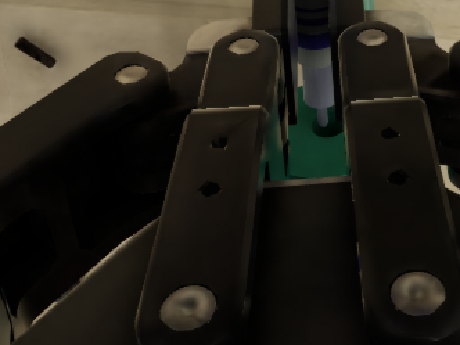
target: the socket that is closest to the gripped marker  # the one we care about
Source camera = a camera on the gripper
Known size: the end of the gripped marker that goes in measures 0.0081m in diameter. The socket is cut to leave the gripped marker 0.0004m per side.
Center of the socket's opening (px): (329, 124)
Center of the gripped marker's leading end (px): (323, 125)
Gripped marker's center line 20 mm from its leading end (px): (318, 56)
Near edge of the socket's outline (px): (332, 136)
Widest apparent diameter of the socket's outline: 37 px
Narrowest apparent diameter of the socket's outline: 25 px
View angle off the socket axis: 48°
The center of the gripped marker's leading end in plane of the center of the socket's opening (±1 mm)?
Yes
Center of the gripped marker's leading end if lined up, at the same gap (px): (329, 124)
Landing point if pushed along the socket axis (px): (323, 125)
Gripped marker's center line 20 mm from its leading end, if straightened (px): (308, 61)
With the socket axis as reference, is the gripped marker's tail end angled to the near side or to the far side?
Far side
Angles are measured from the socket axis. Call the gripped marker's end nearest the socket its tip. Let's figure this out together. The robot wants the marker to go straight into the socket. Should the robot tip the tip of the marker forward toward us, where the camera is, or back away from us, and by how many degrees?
Back away from us, 3 degrees.
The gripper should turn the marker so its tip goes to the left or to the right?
So the tip goes to the right.
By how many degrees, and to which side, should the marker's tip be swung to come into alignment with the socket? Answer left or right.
7 degrees, right
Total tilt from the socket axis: 8°
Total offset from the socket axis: 1.5 mm
